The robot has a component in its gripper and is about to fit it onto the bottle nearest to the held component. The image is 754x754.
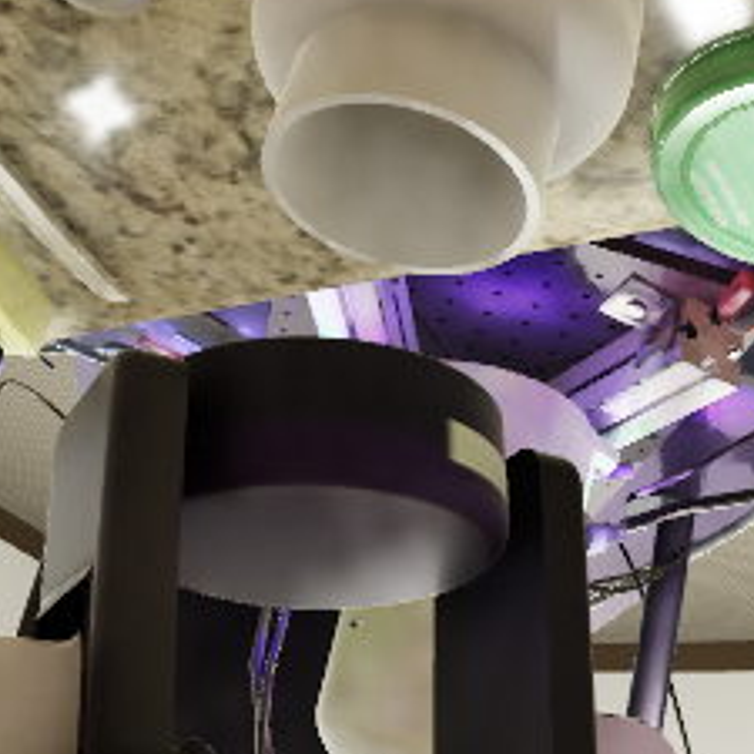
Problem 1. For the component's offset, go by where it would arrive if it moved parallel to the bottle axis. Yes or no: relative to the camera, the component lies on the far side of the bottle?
Yes
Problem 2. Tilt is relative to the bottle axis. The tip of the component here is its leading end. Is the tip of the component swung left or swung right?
It's swung left.
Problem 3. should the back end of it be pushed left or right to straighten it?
left
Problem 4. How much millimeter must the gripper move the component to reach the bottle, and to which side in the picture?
2 mm to the right
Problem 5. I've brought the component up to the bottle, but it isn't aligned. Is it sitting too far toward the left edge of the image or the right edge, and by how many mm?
The left edge, 2 mm
